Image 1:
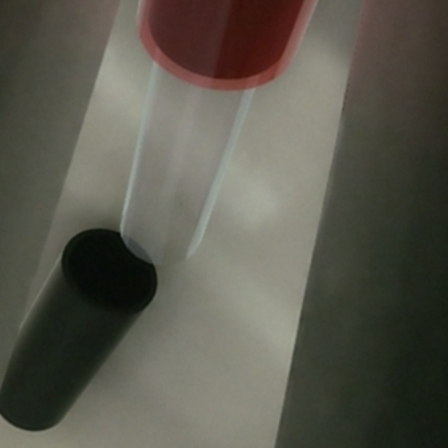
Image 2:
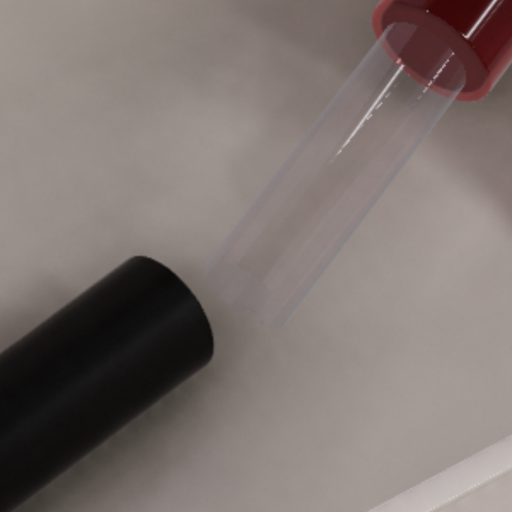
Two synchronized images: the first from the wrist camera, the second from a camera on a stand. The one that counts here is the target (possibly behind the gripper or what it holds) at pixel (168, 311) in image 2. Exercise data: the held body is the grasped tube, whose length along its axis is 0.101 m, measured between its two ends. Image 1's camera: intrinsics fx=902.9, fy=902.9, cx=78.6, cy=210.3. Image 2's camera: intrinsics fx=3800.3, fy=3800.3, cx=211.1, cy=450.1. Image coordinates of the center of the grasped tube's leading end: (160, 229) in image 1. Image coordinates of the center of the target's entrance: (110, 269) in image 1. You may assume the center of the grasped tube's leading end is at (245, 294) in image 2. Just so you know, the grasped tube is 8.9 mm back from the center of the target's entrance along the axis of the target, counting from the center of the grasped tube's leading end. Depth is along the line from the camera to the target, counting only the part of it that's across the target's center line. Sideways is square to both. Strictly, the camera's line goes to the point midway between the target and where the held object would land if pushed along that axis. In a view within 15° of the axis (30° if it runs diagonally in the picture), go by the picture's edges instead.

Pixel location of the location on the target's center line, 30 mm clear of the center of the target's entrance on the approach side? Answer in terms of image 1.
(210, 117)

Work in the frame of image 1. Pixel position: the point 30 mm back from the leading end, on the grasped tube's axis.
(206, 68)

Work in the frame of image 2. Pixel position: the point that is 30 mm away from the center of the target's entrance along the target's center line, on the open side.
(371, 159)

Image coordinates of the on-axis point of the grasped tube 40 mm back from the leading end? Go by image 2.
(457, 16)

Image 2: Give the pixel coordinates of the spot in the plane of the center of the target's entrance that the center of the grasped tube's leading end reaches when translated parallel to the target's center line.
(184, 340)

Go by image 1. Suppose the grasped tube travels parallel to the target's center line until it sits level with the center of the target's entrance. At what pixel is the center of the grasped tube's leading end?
(134, 267)

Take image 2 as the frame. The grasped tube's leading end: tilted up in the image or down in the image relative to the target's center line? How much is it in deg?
down, 14.6°

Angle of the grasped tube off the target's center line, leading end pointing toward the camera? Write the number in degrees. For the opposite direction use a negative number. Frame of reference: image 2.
-5.7

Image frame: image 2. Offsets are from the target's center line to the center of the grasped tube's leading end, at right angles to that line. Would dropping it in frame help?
No

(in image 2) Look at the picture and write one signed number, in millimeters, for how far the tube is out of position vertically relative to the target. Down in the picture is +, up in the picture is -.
+3.3 mm
